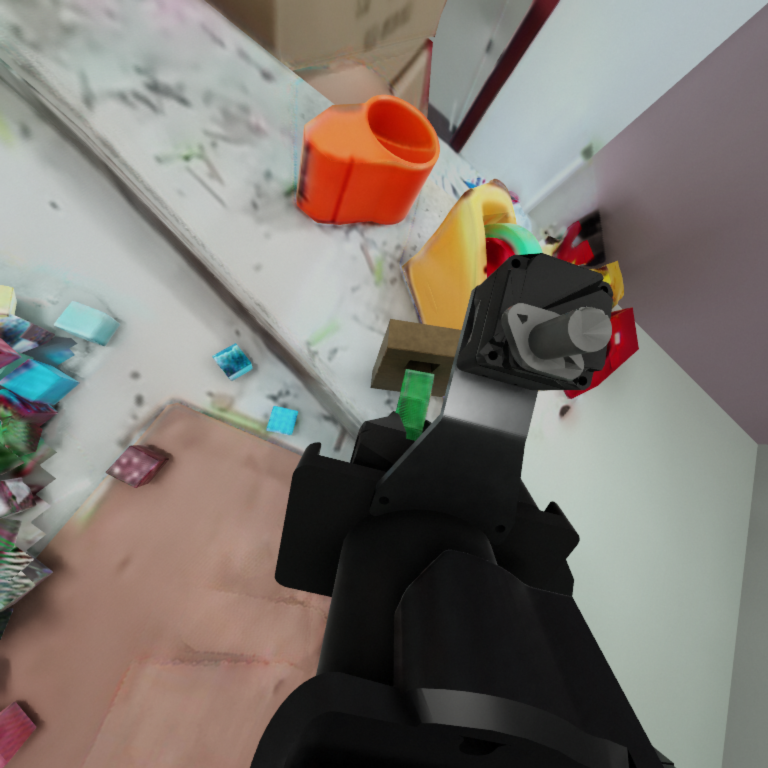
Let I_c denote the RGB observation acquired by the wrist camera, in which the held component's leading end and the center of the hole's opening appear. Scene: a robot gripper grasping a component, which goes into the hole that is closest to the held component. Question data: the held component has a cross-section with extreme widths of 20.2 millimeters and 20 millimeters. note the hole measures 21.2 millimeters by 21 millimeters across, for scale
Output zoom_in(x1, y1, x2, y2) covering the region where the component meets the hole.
zoom_in(360, 340, 480, 460)
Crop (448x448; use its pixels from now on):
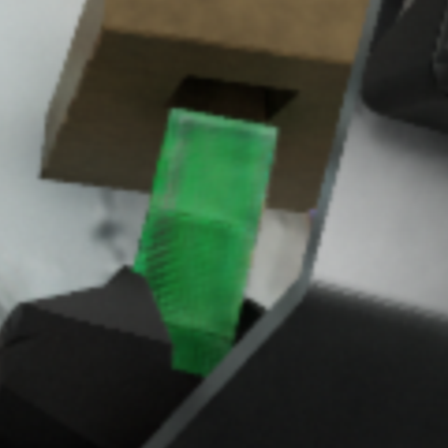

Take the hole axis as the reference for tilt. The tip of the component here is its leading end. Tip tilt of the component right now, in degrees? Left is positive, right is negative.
-8°

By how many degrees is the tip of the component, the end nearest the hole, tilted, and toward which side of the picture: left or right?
8° to the right

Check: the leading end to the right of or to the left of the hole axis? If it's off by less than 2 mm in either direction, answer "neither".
neither

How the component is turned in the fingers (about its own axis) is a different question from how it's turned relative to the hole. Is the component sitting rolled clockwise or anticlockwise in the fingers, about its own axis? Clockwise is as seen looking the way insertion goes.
anticlockwise

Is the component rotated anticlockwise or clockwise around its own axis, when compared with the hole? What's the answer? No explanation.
anticlockwise

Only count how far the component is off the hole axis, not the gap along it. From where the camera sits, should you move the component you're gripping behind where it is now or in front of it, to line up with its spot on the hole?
In front

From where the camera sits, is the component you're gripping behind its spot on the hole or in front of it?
Behind

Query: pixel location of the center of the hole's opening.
(229, 99)

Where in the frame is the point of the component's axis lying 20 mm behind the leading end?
(203, 230)

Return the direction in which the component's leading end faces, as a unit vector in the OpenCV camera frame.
[0.24, -0.94, 0.23]

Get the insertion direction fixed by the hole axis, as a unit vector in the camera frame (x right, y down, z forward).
[0.10, -0.97, 0.23]

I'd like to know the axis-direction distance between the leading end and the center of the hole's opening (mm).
4

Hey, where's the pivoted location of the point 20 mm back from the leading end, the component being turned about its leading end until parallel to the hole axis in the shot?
(218, 233)

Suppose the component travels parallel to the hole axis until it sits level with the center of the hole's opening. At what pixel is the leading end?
(226, 113)

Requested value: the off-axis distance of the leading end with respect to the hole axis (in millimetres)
9
